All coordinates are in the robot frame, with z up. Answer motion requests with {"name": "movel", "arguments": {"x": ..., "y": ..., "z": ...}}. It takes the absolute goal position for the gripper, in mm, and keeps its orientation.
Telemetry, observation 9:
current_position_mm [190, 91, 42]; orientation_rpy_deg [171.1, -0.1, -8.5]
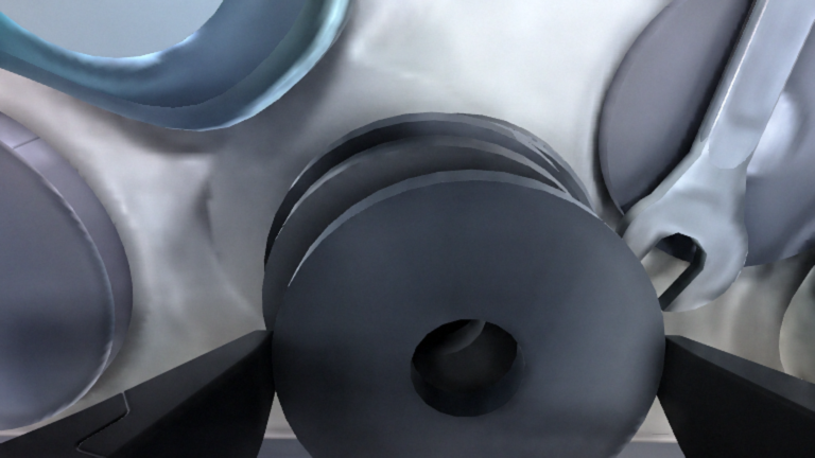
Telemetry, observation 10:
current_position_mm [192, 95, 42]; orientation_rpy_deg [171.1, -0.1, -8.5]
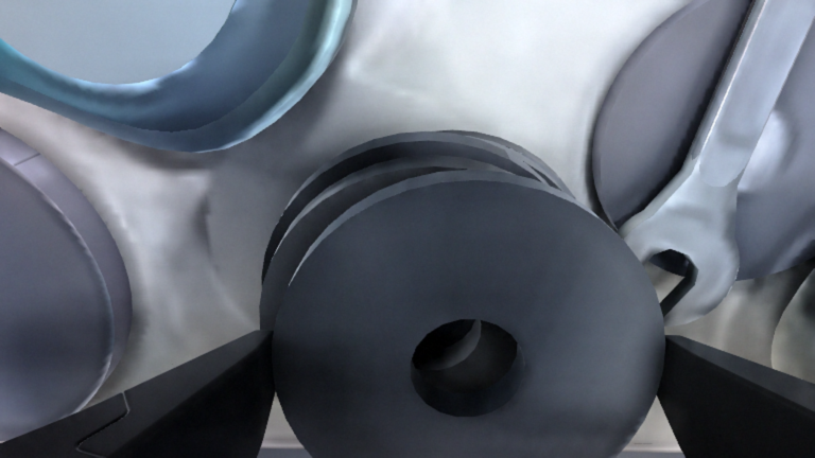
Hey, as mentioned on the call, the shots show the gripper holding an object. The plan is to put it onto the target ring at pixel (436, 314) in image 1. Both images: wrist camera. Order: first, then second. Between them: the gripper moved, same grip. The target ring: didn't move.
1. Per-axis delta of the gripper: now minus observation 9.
[2, 4, 0]

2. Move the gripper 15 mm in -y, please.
{"name": "movel", "arguments": {"x": 192, "y": 80, "z": 42}}
